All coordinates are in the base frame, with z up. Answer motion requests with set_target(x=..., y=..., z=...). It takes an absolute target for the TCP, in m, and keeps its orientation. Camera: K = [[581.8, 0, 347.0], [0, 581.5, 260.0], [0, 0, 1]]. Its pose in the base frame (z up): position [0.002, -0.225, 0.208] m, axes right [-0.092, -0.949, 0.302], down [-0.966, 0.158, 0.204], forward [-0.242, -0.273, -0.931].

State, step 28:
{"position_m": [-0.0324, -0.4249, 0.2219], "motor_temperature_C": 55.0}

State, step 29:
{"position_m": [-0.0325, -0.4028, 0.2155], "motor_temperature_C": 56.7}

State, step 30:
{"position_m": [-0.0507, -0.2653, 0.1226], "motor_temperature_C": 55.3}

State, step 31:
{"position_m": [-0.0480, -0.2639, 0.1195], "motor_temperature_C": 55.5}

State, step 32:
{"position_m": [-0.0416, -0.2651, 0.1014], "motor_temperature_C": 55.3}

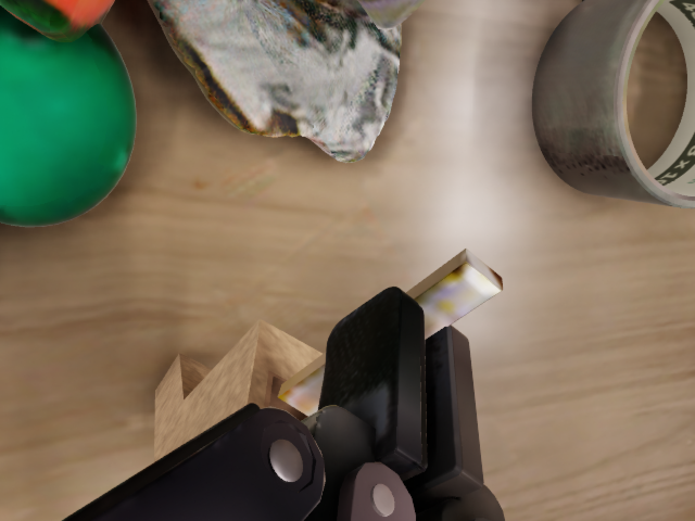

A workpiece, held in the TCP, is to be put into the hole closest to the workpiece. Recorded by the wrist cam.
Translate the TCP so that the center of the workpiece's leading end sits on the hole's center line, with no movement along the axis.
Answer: set_target(x=-0.0423, y=-0.2685, z=0.0984)
